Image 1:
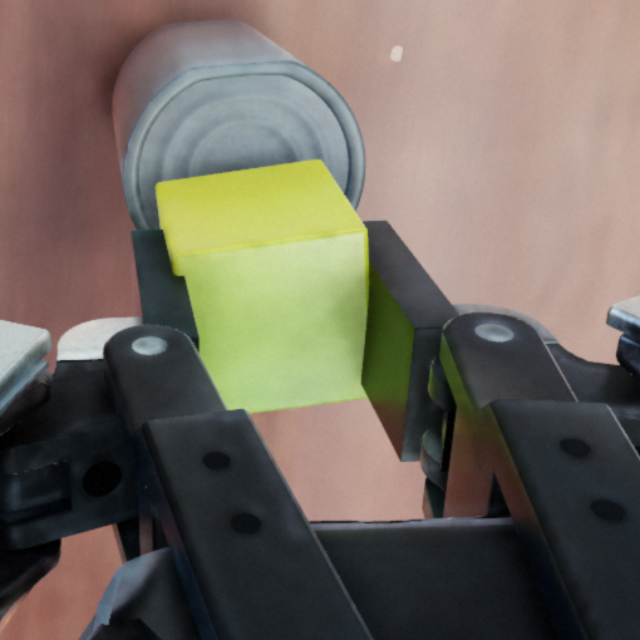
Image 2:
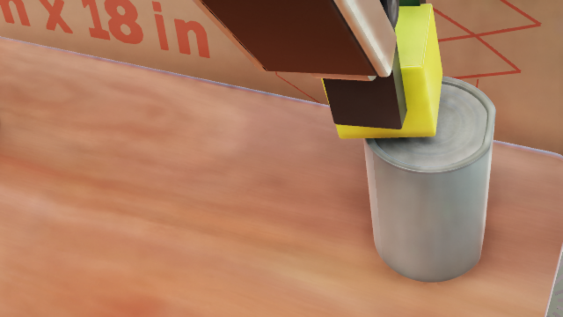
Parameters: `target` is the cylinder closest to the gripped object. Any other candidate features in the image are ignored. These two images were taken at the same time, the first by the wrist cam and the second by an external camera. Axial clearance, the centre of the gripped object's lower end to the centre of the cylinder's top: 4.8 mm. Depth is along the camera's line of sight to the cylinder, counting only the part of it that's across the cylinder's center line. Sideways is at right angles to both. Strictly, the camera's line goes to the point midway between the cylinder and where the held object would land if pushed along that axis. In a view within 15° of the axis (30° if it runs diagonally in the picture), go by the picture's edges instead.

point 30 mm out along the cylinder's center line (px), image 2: x=429, y=50
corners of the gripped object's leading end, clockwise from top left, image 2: x=353, y=78, x=443, y=73, x=435, y=137, x=339, y=140

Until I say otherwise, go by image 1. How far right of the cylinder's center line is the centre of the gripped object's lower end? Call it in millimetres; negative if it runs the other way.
-5.9
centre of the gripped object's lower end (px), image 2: x=392, y=106
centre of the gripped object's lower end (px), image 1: x=244, y=247
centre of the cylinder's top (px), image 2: x=429, y=122
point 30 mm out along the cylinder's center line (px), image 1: x=274, y=226
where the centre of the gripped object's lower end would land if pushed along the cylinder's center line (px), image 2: x=392, y=116
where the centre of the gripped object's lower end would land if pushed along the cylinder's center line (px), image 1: x=240, y=238
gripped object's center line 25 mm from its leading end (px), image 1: x=271, y=317

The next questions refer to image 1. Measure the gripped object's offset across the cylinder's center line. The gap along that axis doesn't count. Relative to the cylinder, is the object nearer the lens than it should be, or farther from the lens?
Farther

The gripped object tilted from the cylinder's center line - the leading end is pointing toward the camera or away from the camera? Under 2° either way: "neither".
toward

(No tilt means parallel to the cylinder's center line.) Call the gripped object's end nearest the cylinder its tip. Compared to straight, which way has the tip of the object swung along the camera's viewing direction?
Toward the camera
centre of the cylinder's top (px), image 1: x=243, y=174
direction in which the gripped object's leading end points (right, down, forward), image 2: [0.27, 0.66, 0.70]
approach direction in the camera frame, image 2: [0.15, 0.66, 0.74]

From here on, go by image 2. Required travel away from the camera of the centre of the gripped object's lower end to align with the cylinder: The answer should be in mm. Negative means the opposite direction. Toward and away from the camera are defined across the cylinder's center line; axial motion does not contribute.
-3.3

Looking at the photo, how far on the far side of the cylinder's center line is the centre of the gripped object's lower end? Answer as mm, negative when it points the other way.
3.3

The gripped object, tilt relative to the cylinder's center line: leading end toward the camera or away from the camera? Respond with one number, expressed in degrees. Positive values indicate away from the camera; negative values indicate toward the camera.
-0.9
